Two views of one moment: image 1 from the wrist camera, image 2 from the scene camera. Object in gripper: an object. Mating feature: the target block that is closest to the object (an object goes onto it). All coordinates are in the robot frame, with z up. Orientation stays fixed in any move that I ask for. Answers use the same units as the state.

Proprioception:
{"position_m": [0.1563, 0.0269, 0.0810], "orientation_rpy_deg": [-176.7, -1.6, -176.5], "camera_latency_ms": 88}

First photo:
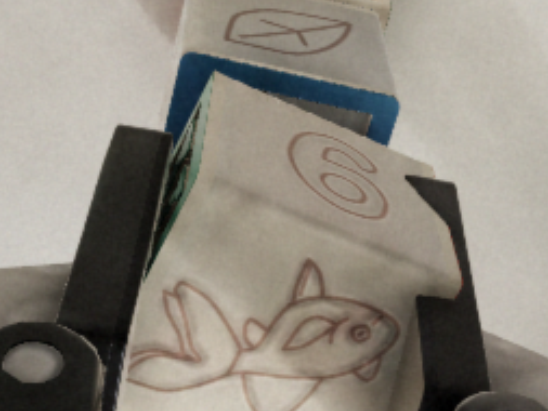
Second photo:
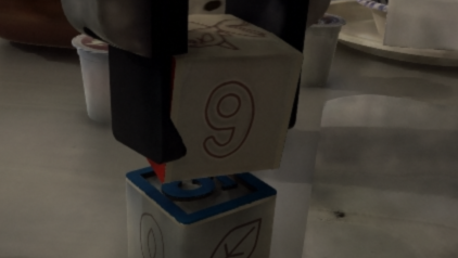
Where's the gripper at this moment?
[0.1563, 0.0269, 0.0810]
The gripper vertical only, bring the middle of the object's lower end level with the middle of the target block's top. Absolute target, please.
[0.1563, 0.0269, 0.0708]
